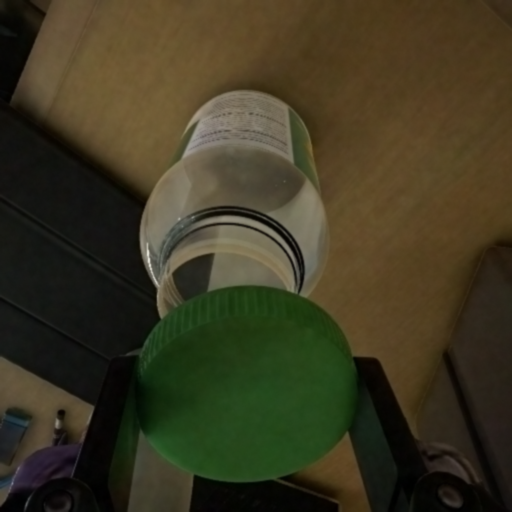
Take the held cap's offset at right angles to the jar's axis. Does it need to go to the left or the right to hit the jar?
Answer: left
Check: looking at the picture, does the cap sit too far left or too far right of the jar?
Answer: Too far right
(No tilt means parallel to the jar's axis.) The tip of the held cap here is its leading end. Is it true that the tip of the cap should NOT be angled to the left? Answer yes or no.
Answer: yes
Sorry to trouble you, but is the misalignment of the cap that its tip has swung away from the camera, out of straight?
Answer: Yes
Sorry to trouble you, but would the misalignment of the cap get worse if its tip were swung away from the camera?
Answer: Yes
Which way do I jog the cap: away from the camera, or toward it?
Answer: away
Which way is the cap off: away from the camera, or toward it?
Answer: toward
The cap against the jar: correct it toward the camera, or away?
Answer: away
